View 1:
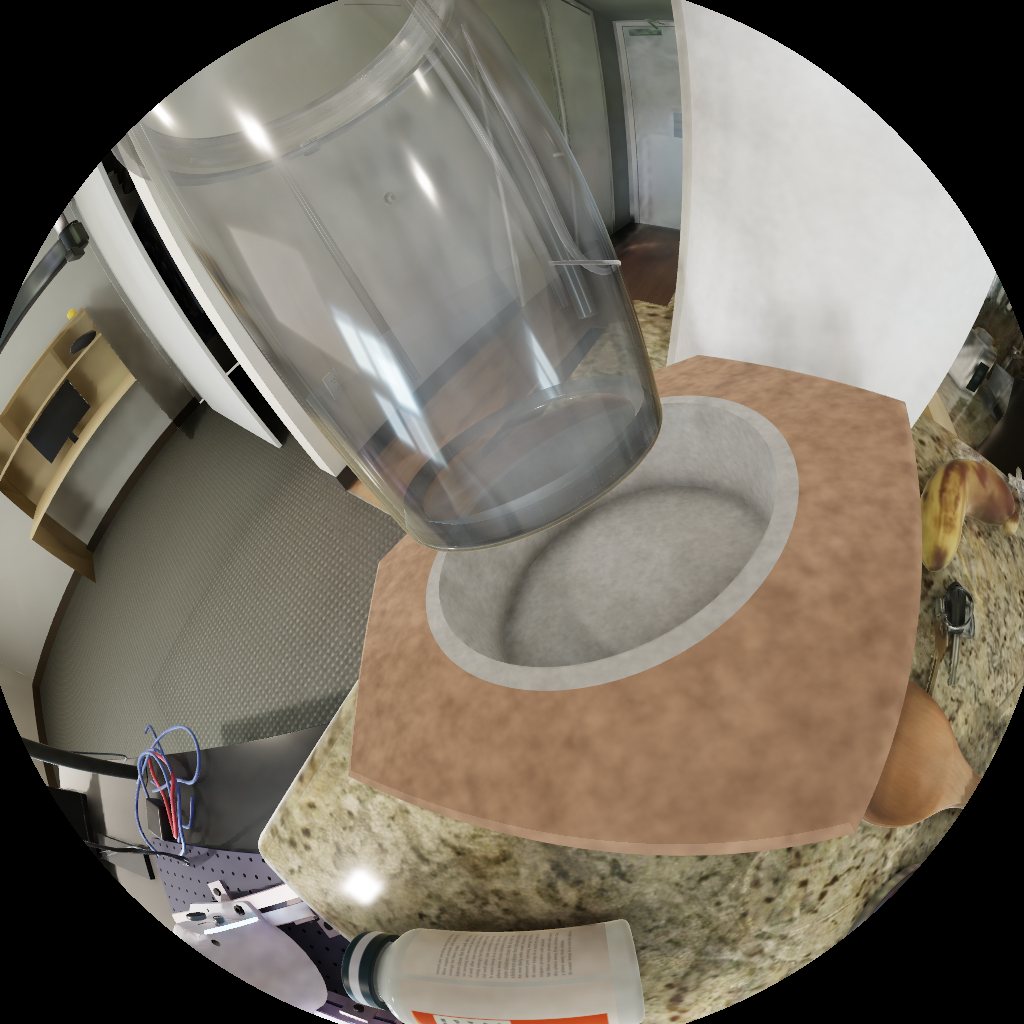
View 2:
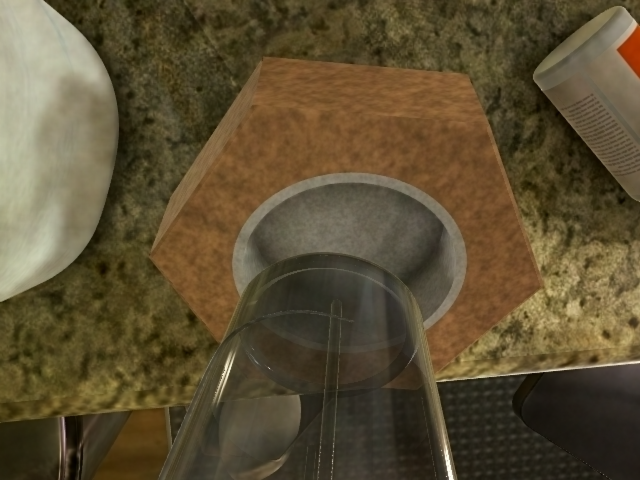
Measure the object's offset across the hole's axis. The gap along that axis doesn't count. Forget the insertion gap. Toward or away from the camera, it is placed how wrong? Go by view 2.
Too far away from the camera

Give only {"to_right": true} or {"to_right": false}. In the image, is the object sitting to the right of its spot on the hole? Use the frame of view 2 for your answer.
{"to_right": false}

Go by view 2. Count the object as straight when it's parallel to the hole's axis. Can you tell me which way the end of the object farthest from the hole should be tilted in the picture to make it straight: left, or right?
Right

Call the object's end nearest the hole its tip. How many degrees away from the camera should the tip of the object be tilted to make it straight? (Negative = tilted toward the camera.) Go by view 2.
-2.9°

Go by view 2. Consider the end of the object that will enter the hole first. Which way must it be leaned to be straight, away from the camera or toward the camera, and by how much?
Toward the camera, 2.9°

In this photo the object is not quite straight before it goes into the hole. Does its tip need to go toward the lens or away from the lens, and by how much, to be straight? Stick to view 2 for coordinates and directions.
Toward the lens, 2.9°
